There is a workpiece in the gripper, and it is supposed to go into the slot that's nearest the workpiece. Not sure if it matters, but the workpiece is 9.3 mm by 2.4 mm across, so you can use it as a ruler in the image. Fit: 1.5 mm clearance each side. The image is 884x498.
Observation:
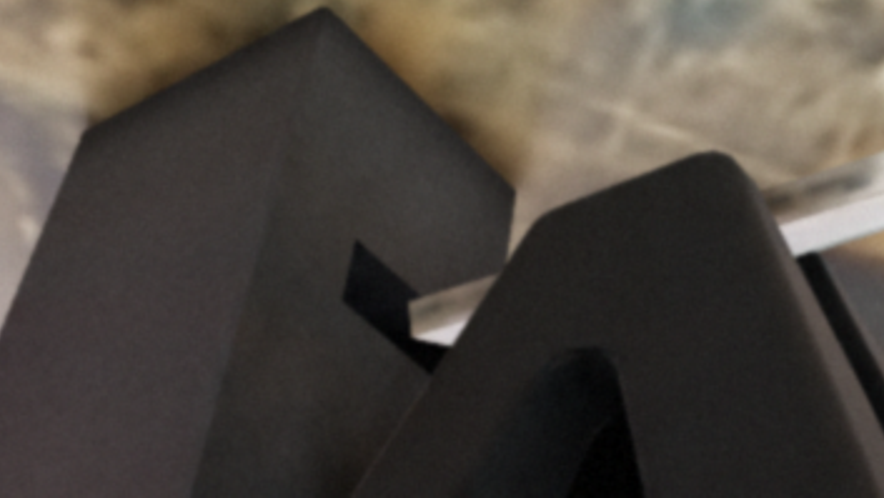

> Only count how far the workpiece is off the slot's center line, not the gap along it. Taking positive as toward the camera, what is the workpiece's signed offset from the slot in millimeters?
+1 mm
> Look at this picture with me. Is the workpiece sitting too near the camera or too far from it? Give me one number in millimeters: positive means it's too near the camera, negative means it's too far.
+1 mm
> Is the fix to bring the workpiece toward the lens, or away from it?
Away from the lens, 1 mm.
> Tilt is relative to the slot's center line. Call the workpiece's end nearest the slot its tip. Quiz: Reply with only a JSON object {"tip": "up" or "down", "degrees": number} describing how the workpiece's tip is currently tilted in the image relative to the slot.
{"tip": "up", "degrees": 2}
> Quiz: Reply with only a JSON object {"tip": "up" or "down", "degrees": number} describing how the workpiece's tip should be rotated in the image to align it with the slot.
{"tip": "down", "degrees": 2}
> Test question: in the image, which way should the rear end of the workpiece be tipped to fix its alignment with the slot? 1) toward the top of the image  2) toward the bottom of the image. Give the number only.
1
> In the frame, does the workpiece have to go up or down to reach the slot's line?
It has to go up in the frame.
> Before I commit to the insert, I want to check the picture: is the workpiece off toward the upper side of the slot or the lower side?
It's off toward the lower side in the picture.
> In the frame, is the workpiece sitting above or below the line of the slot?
Below
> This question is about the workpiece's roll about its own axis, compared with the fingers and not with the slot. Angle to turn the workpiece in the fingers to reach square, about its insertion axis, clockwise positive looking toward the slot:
+24°
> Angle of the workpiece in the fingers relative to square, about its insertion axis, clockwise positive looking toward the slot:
-24°
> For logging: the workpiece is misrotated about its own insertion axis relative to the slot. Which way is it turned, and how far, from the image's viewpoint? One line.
counterclockwise 25 degrees
